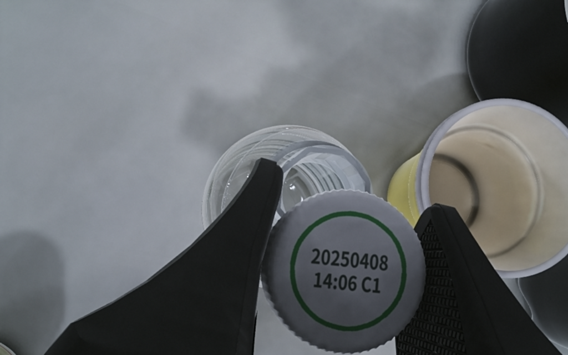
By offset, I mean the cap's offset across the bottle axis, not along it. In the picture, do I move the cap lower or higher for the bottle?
Move it higher in the picture.
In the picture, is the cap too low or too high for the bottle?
It's too low in the picture.
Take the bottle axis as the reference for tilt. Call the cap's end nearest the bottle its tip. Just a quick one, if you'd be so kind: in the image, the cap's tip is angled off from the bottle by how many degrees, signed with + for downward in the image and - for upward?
+2°
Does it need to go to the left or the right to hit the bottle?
right
